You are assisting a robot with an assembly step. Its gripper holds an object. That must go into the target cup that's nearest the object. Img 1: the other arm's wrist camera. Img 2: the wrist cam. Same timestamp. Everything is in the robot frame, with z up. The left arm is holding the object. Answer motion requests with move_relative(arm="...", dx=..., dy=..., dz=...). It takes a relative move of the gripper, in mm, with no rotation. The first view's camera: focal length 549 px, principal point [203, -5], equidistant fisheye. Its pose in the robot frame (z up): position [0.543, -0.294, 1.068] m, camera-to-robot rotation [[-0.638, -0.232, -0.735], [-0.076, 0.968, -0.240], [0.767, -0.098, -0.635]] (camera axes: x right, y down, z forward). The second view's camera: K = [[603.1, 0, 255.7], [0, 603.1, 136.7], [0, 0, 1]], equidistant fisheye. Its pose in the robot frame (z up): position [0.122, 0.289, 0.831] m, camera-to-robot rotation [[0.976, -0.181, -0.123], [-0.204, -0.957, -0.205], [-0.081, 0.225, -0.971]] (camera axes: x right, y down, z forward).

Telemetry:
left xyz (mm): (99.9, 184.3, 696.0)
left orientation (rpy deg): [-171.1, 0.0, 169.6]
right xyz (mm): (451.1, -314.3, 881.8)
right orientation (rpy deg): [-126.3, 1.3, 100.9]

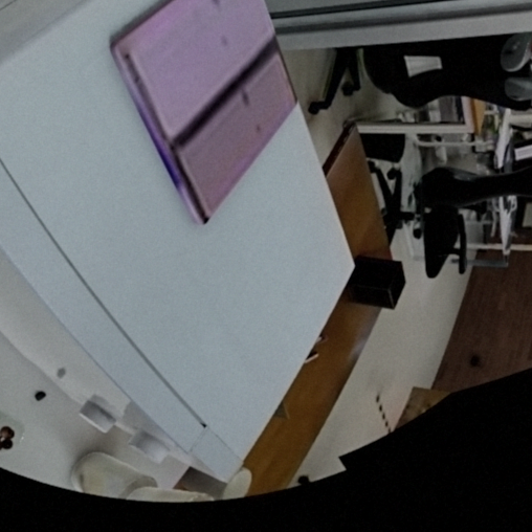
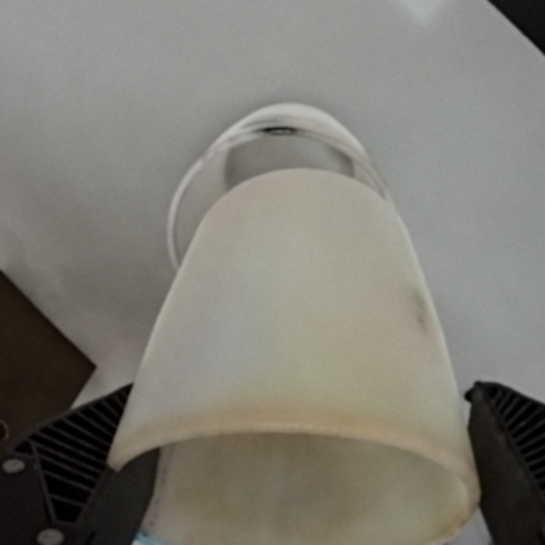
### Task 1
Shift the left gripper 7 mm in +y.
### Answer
move_relative(arm="left", dx=0.0, dy=7.0, dz=0.0)
